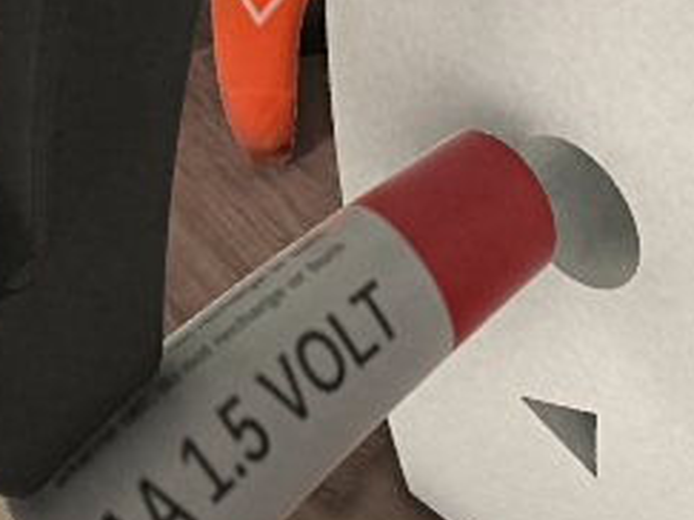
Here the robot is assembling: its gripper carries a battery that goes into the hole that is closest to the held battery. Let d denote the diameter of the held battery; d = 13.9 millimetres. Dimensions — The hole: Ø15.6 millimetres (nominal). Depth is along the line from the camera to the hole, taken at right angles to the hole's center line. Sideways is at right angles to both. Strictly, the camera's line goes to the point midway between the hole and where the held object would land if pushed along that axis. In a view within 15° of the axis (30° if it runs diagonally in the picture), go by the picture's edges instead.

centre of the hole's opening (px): [571, 215]
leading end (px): [510, 192]
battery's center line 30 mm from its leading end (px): [256, 400]
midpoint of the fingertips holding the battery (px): [84, 419]
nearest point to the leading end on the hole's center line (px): [548, 234]
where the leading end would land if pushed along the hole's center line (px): [535, 175]
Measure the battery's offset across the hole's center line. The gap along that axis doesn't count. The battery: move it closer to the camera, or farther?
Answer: Closer
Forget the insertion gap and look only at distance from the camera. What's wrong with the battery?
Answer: Too far from the camera.
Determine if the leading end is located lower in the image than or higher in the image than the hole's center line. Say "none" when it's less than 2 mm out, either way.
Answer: higher
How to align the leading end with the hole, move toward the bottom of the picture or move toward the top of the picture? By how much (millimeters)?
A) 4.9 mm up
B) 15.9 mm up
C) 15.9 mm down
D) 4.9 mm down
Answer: D
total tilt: 1°
